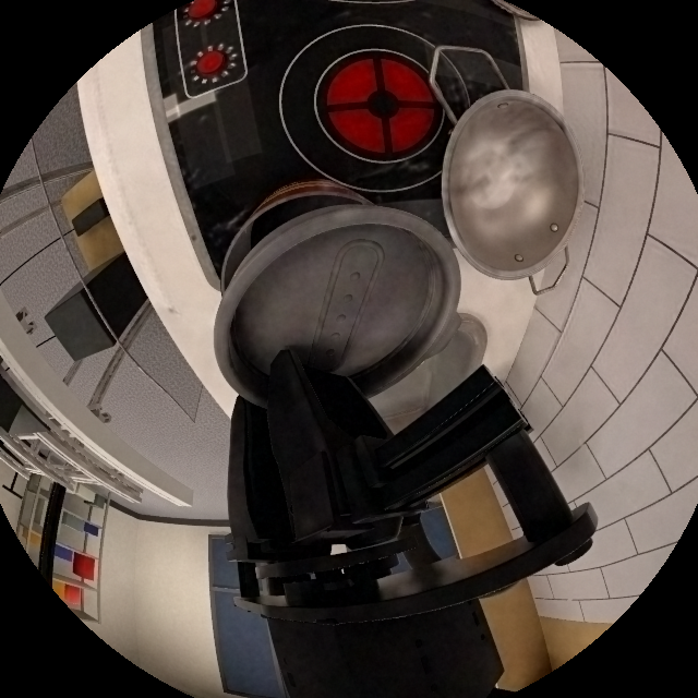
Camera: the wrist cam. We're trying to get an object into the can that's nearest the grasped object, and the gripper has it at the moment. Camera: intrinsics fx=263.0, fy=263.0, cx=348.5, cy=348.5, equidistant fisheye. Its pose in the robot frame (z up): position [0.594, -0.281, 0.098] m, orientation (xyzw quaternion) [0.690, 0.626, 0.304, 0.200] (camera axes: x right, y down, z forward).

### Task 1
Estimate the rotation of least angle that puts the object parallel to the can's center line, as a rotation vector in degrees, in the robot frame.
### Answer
[11, -7, 0]
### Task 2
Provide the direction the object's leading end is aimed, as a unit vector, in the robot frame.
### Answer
[-0.12, -0.19, -0.97]
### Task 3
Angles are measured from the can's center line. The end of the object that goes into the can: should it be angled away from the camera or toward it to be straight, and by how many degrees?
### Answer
Away from the camera, 8°
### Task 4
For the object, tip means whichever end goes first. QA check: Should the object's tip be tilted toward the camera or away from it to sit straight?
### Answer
The tip should be tilted 8° away from the camera.
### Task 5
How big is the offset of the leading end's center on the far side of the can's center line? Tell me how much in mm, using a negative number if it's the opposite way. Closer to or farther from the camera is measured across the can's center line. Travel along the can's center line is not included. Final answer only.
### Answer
-0.8
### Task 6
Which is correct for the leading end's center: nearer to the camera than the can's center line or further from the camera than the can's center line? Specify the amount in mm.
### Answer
0.8 mm nearer
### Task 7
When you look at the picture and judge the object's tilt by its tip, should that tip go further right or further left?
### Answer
The tip should go further right.
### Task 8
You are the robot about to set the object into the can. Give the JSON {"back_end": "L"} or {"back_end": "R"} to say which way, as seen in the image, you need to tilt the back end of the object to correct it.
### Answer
{"back_end": "L"}
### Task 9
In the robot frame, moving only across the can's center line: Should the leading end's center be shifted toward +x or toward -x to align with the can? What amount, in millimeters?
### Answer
1.2 mm +x
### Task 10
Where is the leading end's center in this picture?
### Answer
(339, 314)
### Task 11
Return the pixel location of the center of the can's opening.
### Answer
(320, 292)
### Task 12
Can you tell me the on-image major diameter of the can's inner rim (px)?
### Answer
190
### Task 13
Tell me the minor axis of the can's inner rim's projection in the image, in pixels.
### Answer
166
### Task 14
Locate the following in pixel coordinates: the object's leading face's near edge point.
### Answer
(323, 206)
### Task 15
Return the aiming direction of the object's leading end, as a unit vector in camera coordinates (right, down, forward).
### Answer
[-0.36, -0.70, 0.61]
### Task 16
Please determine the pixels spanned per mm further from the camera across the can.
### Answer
2.7
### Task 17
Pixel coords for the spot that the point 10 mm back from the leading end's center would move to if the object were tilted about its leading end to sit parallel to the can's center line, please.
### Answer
(345, 337)
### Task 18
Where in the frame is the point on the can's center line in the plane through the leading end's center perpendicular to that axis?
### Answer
(325, 320)
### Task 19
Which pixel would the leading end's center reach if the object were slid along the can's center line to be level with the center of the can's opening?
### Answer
(332, 288)
